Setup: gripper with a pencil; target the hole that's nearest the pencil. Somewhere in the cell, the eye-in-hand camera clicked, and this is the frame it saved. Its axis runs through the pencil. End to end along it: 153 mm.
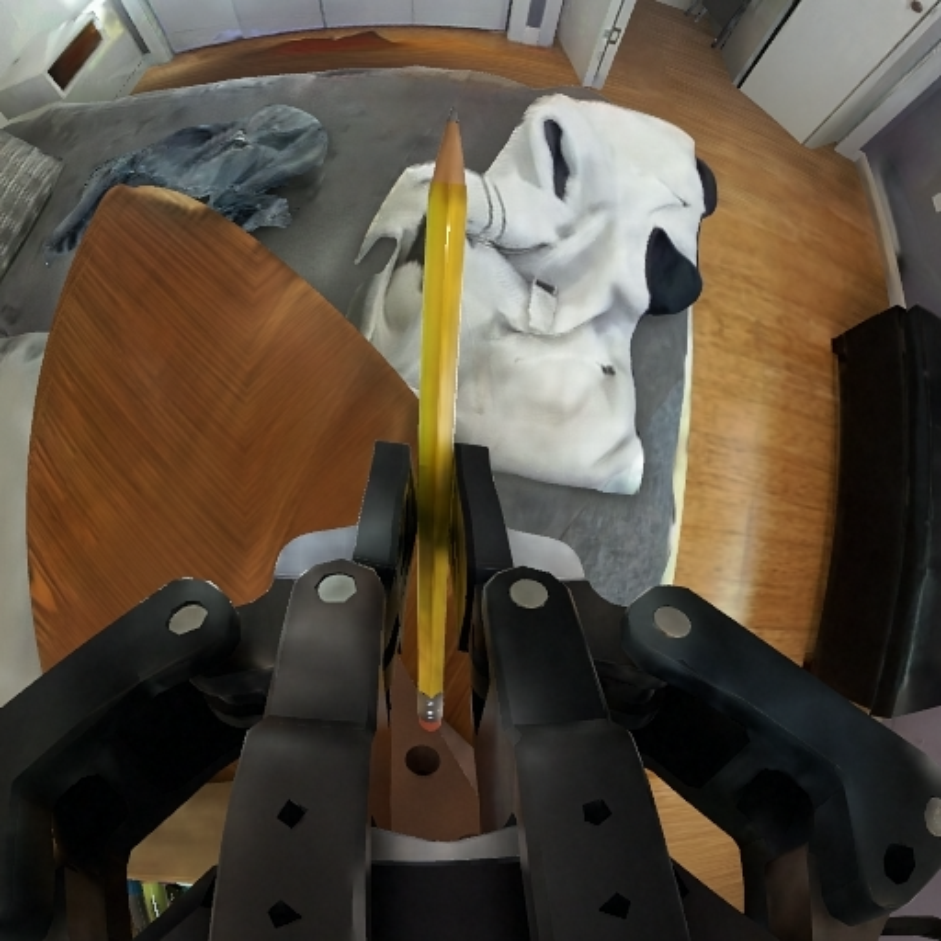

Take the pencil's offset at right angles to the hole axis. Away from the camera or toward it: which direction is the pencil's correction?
Away from the camera.

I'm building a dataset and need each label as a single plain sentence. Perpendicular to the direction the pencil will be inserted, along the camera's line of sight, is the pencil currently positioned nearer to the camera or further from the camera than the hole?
It is positioned nearer to the camera.

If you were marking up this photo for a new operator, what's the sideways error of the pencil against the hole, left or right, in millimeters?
Right, 2.2 mm

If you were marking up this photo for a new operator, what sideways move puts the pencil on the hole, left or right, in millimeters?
Left, 2.2 mm

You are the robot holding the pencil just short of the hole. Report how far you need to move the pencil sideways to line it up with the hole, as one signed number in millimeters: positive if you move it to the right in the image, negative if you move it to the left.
-2.2 mm
